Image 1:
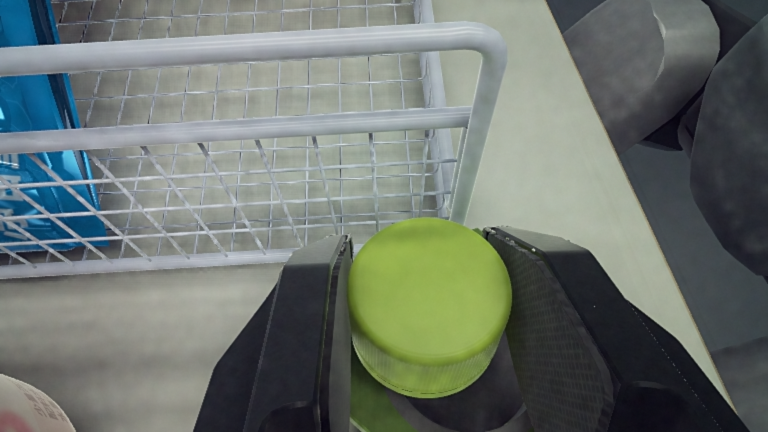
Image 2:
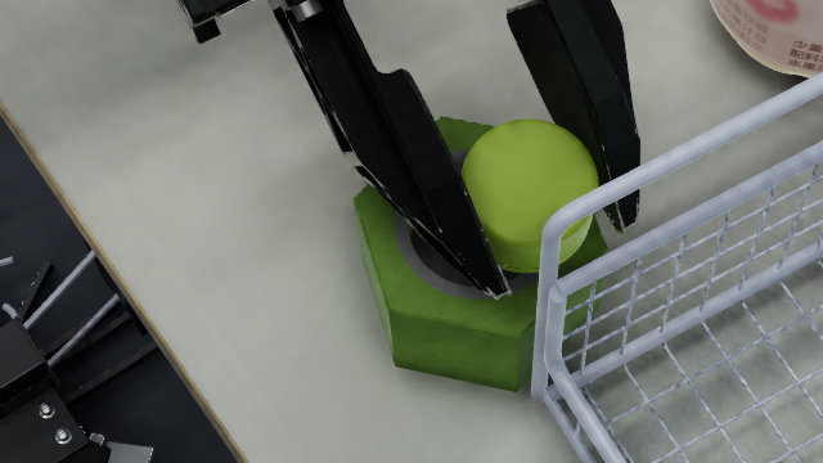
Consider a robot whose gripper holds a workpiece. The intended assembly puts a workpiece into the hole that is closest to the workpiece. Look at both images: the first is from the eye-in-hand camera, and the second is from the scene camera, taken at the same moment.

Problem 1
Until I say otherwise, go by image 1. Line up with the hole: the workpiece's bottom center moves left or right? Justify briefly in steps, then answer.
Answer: Bottom at (423, 324), hole at (466, 349)
Gap along the axis ≈ 5.0 mm
Pushed straight in, it lands at (422, 330)
Its miss has a component of 42.9 px left
Scale that way ≈ 4.8 px/mm
Offset = 42.9 / 4.8 = 8.9 mm
=> right
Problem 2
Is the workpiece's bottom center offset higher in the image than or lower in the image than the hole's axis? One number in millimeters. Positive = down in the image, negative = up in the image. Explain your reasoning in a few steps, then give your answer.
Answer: Bottom at (423, 324), hole at (466, 349)
Gap along the axis ≈ 5.0 mm
Pushed straight in, it lands at (422, 330)
Its miss has a component of 19.3 px up in the image
Scale that way ≈ 4.8 px/mm
Offset = 19.3 / 4.8 = 4.0 mm
=> -4.0
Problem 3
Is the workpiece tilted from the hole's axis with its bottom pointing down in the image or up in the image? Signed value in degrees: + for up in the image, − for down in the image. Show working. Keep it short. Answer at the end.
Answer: Bottom at (423, 324)
10 mm back along its center line: (426, 302)
If it were straight, that would be at (426, 309)
The difference has a component of 7.1 px up in the image
At about 5.24 px/mm, that's 7.1 / 5.24 = 1.4 mm
Its top leans asin(1.4 / 10) = 8° that way, so its bottom points down in the image
=> -8
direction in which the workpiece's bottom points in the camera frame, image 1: [0.01, 0.58, 0.81]
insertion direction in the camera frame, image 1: [0.02, 0.47, 0.88]
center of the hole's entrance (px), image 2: (479, 222)
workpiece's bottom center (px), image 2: (523, 209)
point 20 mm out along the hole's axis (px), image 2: (479, 178)
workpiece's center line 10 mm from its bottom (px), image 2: (527, 193)
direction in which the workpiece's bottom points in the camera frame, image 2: [-0.01, 0.33, 0.94]
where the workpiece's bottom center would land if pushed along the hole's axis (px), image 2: (523, 220)
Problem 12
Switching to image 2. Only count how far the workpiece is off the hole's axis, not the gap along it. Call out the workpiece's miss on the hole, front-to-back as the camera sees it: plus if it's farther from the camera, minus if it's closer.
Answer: +0.7 mm
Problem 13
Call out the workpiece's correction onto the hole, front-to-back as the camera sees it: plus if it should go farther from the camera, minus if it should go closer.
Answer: -0.7 mm
